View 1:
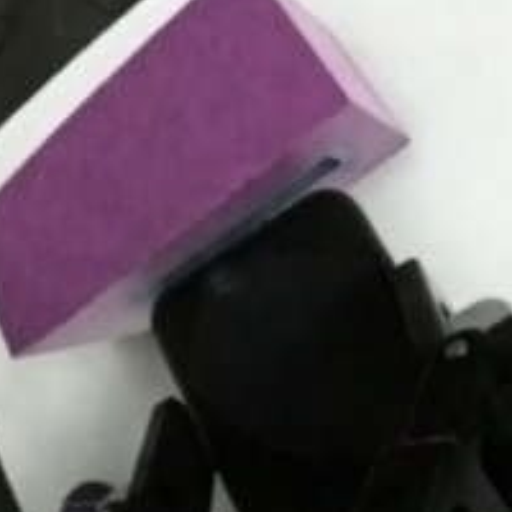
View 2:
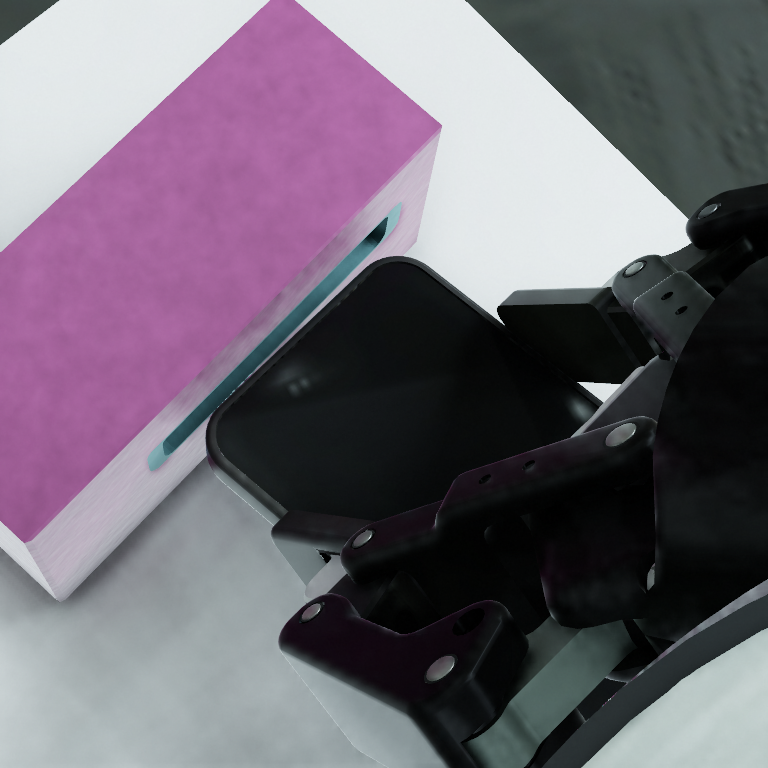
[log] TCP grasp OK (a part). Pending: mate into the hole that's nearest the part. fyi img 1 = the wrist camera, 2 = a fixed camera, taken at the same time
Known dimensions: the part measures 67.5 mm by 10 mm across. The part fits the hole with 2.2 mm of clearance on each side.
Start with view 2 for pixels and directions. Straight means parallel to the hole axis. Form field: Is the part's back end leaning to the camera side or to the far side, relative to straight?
The back end leans 6° to the camera side.

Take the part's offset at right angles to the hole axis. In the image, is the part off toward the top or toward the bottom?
Top

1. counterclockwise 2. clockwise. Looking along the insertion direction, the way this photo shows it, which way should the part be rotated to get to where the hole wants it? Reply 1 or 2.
1

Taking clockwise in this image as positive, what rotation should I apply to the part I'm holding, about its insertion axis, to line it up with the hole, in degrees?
-7°

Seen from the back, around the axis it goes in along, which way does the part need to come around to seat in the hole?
Counterclockwise

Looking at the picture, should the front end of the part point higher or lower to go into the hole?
higher

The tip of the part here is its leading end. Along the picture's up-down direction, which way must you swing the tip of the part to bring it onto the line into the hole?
Upward
